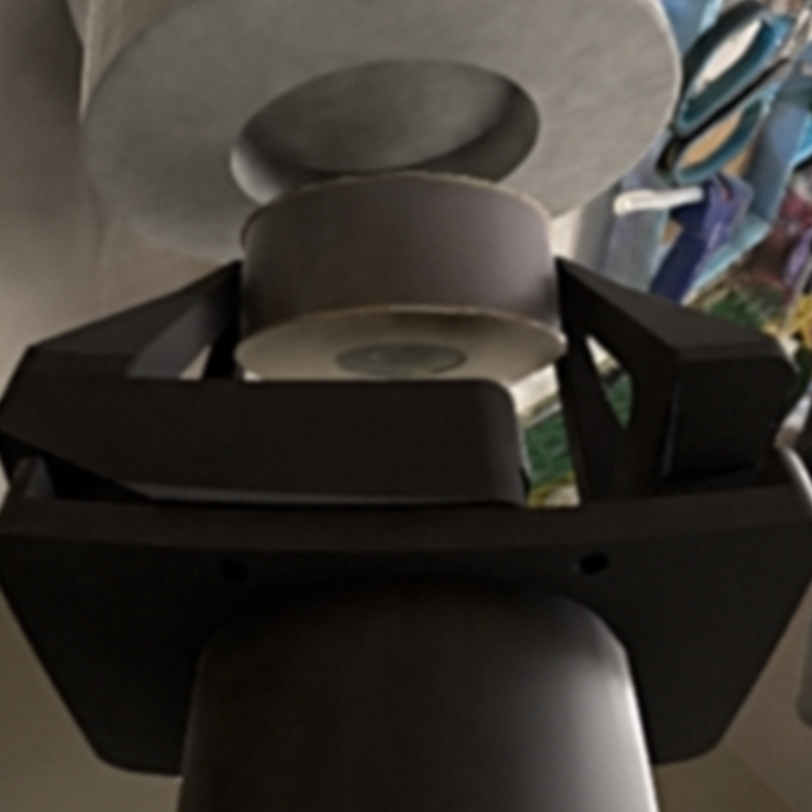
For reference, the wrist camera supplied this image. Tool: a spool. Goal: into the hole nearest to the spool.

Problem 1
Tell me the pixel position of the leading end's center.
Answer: (397, 243)
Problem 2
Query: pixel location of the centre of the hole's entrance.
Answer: (387, 153)
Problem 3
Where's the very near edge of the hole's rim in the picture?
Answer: (373, 61)
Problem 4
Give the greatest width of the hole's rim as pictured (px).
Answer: 311
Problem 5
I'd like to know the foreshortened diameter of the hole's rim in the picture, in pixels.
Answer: 159
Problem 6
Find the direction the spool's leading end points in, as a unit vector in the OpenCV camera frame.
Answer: [-0.02, -0.91, 0.41]
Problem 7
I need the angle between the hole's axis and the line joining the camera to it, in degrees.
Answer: 60
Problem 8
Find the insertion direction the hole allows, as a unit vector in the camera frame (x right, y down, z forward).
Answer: [-0.14, -0.89, 0.44]
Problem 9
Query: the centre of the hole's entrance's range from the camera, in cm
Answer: 19.4 cm
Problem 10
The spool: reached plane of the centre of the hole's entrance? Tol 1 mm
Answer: no
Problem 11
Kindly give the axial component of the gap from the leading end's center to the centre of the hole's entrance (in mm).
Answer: 21
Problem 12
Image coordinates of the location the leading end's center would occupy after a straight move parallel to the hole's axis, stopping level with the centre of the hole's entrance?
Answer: (384, 162)
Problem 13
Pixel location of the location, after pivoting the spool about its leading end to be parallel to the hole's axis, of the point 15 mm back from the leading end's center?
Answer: (407, 307)
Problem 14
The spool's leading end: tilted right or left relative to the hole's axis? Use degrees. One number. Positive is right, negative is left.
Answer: 7
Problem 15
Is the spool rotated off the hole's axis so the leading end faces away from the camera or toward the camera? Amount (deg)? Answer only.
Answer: 2° toward
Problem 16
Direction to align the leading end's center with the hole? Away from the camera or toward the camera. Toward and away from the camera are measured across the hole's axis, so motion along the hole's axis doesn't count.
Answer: toward
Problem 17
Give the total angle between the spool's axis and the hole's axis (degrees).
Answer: 7
